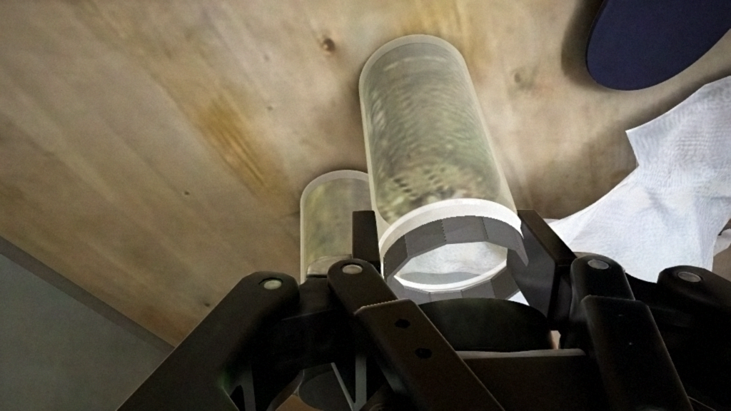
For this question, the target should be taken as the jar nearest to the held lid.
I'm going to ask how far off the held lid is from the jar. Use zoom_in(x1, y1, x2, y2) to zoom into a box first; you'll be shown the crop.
zoom_in(280, 91, 600, 411)
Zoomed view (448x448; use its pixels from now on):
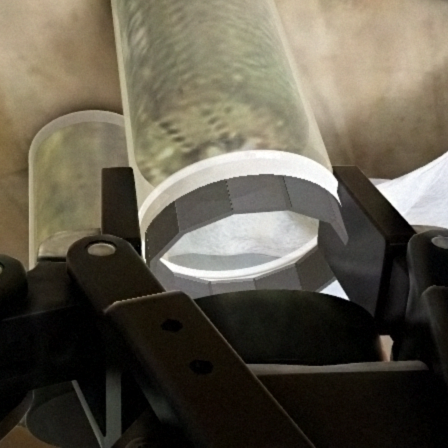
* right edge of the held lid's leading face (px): (376, 327)
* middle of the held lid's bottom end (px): (247, 342)
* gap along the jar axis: 16.5 mm
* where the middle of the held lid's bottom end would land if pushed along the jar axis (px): (231, 272)
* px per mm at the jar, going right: 4.7
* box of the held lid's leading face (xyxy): [122, 288, 376, 383]
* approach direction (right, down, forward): [-0.09, -0.75, 0.66]
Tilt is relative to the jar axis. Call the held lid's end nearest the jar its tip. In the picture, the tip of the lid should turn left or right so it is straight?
left
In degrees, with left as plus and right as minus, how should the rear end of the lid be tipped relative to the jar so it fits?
-5.1°
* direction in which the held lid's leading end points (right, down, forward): [-0.03, -0.82, 0.57]
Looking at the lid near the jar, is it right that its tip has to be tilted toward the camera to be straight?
No
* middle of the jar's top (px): (249, 269)
